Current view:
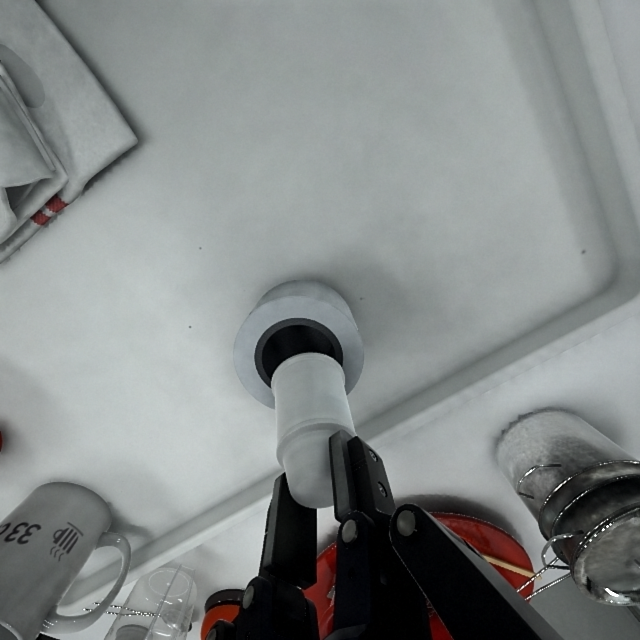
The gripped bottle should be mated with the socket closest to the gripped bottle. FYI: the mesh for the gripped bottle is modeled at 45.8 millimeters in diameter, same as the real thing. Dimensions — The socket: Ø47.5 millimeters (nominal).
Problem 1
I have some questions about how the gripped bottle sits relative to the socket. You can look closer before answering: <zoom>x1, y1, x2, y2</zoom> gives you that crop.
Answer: <zoom>200, 260, 480, 540</zoom>
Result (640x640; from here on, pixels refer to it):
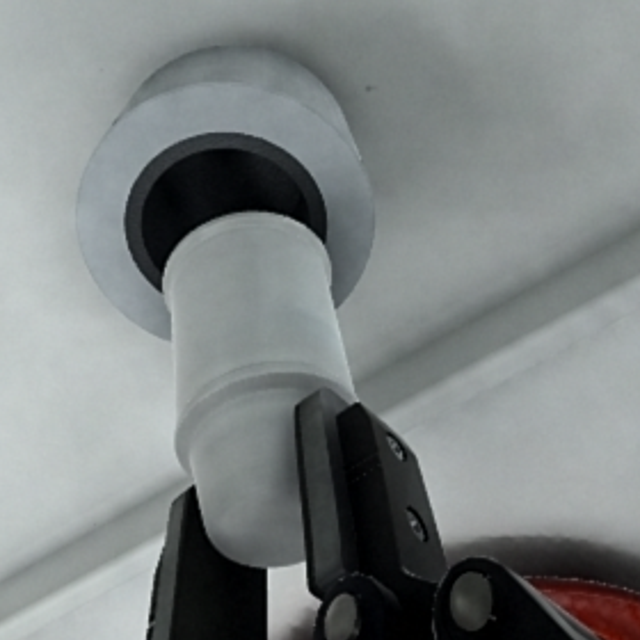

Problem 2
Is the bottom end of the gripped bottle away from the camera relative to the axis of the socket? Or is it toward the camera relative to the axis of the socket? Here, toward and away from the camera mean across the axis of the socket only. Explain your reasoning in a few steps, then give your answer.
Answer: Leading end at (247, 279), socket at (226, 228)
Gap along the axis ≈ 7.9 mm
Pushed straight in, it lands at (248, 264)
Its miss has a component of 34.8 px away from the camera
Scale that way ≈ 3.16 px/mm
Offset = 34.8 / 3.16 = 11.0 mm
=> away

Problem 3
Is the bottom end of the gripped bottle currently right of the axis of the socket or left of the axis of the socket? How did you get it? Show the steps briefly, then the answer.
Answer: Leading end at (247, 279), socket at (226, 228)
Gap along the axis ≈ 7.9 mm
Pushed straight in, it lands at (248, 264)
Its miss has a component of 25.1 px right
Scale that way ≈ 3.54 px/mm
Offset = 25.1 / 3.54 = 7.1 mm
=> right

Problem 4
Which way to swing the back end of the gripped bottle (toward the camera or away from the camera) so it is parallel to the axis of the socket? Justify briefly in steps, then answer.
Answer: If it were straight, the gripped bottle would be seen about 31° from end-on
It's seen about 42° from end-on
Its back end leans 42 - 31 = 11° away from the camera, so its leading end points toward the camera
=> toward

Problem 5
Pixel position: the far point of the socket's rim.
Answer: (220, 301)

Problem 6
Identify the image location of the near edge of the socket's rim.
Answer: (231, 148)

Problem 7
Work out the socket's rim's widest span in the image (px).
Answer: 170 px

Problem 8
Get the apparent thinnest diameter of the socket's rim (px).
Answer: 153 px

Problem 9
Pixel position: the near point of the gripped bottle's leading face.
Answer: (256, 210)

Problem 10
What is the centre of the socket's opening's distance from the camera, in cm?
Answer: 18.6 cm

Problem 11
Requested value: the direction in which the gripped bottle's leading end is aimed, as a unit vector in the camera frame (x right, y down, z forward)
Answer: [-0.13, -0.49, 0.86]

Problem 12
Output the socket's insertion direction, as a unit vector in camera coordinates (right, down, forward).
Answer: [-0.02, -0.32, 0.95]

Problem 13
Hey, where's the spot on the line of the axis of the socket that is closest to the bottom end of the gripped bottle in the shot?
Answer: (224, 241)

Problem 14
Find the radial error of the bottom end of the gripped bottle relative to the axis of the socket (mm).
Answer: 13.1 mm
